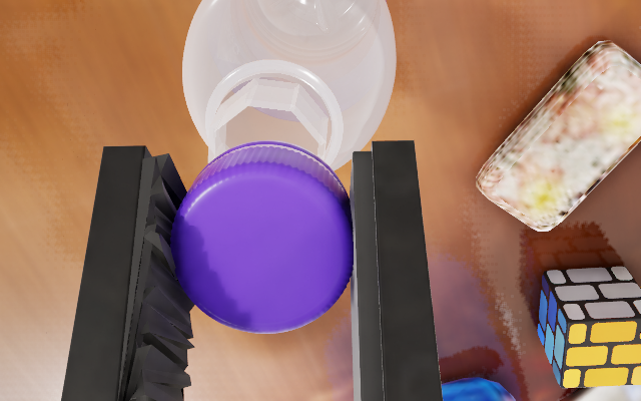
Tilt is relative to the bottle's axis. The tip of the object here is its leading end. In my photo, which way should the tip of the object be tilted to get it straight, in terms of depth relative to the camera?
Toward the camera
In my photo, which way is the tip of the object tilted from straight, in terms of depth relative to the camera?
Away from the camera
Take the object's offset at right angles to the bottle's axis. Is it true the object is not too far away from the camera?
No
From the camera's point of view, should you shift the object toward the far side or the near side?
The near side
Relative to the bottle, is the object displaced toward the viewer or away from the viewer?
Away from the viewer
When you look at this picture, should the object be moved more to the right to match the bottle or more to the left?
left
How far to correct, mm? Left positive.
3 mm
